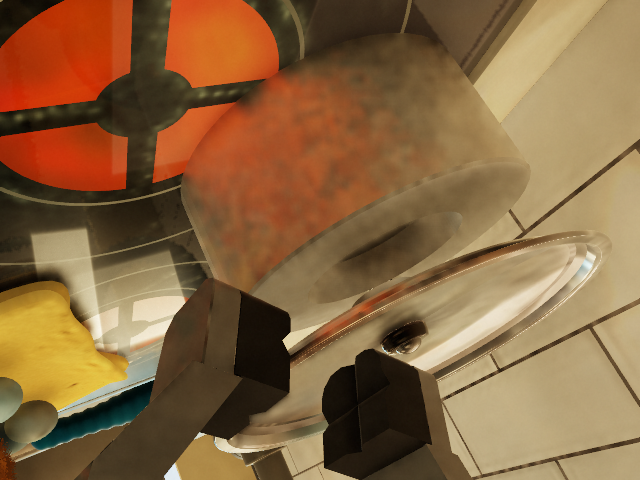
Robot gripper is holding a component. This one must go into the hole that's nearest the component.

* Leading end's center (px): (383, 296)
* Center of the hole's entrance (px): (385, 261)
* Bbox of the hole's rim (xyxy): [308, 211, 462, 303]
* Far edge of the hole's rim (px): (393, 277)
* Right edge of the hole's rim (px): (462, 219)
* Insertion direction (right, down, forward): [-0.43, -0.84, 0.33]
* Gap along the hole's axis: 7 mm
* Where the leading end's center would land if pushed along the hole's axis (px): (369, 272)
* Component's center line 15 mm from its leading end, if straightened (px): (413, 352)
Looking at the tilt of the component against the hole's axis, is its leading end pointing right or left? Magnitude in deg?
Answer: 0°
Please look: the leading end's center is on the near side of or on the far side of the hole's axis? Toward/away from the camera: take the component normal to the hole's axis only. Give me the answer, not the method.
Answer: Far side
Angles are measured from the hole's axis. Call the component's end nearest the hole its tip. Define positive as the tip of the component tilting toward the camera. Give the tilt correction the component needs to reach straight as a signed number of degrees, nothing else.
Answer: 7
